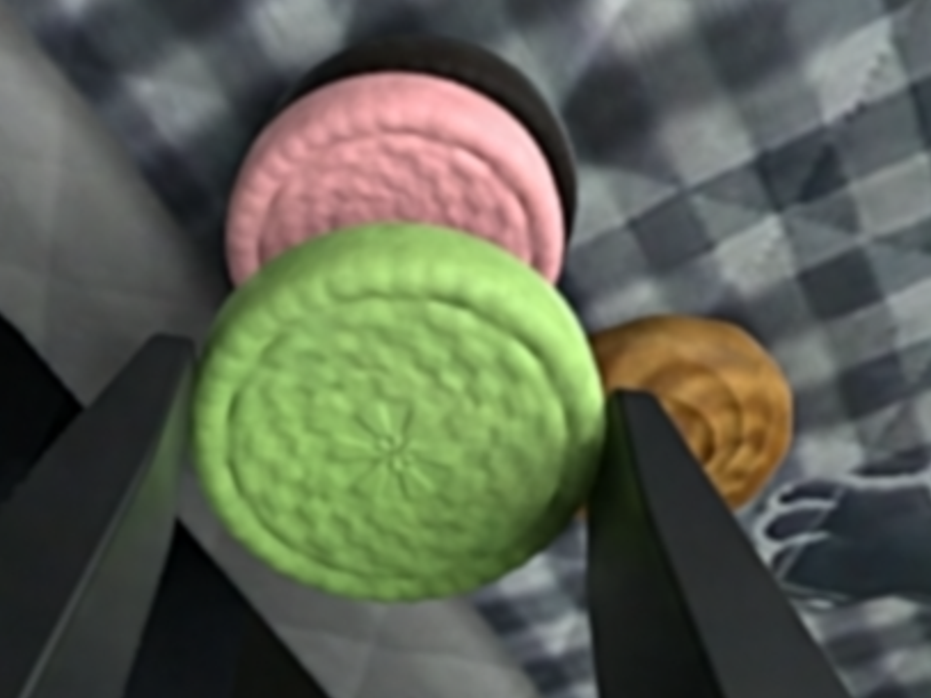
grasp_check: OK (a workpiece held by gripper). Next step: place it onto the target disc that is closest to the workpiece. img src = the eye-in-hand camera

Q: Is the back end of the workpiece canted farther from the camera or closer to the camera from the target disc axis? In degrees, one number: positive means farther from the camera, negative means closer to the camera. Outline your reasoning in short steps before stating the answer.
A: Leading end at [394, 394]
10 mm back along its center line: [394, 452]
If it were straight, that would be at [394, 461]
The difference has a component of 8.6 px closer to the camera
At about 7.63 px/mm, that's 8.6 / 7.63 = 1.1 mm
Its back end leans asin(1.1 / 10) = 6° that way, so its leading end points farther from the camera
Answer: -6
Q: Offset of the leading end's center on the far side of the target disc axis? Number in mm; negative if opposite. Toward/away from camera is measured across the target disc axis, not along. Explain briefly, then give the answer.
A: Leading end at [394, 394], target disc at [393, 263]
Gap along the axis ≈ 13.4 mm
Pushed straight on, it lands at [395, 321]
Its miss has a component of 58.1 px farther from the camera
Scale that way ≈ 7.09 px/mm
Offset = 58.1 / 7.09 = 8.2 mm
Answer: 8.2
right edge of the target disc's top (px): [560, 265]
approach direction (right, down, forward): [0.02, -0.50, 0.86]
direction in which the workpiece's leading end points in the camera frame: [0.02, -0.40, 0.91]
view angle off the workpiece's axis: 34°
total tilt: 6°
